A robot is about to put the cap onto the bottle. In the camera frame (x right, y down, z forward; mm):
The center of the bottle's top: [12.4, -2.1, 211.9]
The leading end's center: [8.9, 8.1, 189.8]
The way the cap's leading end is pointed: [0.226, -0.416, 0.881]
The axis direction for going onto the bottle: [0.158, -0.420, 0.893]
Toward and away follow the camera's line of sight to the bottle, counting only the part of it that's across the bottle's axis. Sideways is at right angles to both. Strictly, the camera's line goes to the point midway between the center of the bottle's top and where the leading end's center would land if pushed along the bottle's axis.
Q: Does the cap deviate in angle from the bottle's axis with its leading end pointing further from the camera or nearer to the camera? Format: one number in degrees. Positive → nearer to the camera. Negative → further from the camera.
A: 1
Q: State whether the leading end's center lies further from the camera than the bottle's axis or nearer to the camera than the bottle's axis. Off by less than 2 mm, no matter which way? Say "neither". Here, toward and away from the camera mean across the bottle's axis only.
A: neither
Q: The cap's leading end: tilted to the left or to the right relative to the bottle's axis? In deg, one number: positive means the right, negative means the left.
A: 4
